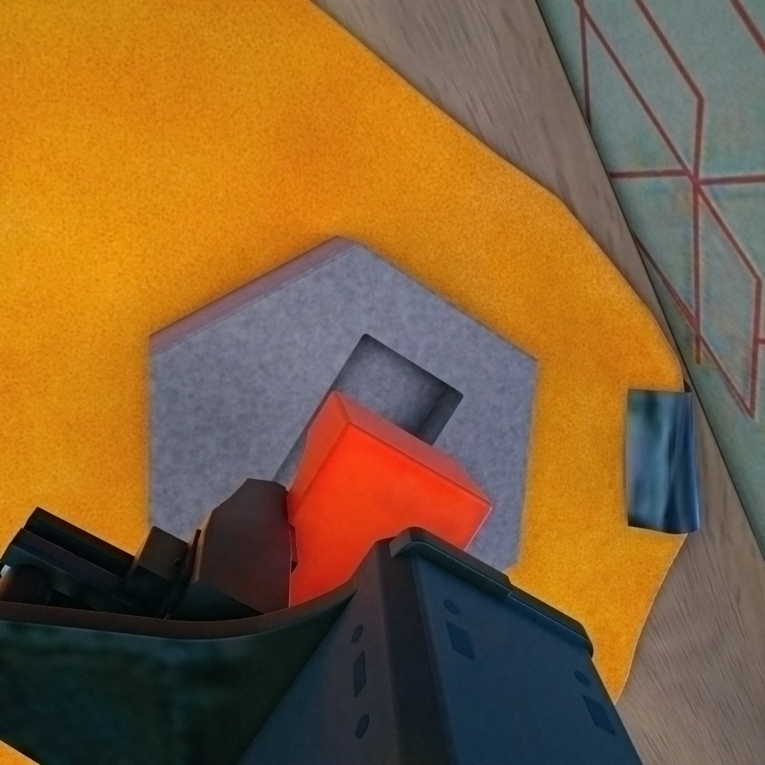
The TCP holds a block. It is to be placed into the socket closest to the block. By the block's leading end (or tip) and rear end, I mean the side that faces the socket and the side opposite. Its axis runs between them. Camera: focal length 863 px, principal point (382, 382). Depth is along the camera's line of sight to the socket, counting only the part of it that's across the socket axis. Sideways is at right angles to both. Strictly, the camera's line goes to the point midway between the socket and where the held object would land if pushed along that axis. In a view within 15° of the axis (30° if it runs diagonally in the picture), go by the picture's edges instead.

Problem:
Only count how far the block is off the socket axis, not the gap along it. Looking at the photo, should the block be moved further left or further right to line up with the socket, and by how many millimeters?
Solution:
Further right, 13.9 mm

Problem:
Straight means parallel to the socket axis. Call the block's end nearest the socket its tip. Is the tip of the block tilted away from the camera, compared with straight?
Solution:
Yes

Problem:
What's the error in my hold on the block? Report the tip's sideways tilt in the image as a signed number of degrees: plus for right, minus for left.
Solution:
4°

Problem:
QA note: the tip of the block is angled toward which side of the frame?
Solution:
Right
